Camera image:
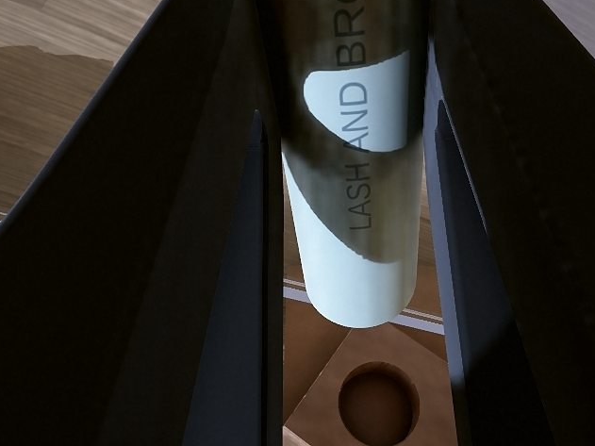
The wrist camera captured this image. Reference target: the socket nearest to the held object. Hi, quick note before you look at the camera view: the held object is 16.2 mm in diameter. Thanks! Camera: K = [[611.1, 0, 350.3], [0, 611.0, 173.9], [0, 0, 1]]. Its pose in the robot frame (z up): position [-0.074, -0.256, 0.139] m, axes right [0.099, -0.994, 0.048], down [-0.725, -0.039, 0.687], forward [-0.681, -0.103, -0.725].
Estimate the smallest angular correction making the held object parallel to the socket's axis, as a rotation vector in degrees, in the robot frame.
[2, -7, -8]
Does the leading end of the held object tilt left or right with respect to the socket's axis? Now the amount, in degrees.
Right, 9 degrees
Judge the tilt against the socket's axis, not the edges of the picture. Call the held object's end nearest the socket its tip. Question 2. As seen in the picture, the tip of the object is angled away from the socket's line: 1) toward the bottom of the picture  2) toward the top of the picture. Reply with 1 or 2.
1
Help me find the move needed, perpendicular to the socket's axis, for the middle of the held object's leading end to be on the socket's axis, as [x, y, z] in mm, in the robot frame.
[0.1, -14.4, -0.3]
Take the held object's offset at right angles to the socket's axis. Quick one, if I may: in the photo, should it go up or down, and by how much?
Up, 0.7 mm
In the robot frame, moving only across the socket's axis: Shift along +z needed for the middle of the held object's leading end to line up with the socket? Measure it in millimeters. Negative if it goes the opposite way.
-0.3
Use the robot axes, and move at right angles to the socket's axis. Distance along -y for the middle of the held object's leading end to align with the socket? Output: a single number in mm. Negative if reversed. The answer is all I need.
14.4
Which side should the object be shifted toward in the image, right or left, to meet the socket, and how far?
Right, 14.4 mm
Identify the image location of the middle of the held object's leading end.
(360, 278)
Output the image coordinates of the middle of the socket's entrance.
(379, 402)
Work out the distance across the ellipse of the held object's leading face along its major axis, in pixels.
110 px
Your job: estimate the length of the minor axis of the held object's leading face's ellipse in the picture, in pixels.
96 px
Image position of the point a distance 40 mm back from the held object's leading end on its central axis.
(347, 66)
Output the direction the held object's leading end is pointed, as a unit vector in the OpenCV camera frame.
[0.04, 0.65, 0.76]
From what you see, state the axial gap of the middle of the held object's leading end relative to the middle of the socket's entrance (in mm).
78.7 mm
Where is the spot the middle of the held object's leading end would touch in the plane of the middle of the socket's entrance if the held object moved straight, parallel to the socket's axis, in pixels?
(323, 404)
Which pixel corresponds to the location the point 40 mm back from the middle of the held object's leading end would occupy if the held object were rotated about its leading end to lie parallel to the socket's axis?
(412, 104)
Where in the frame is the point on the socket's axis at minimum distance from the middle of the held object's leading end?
(456, 278)
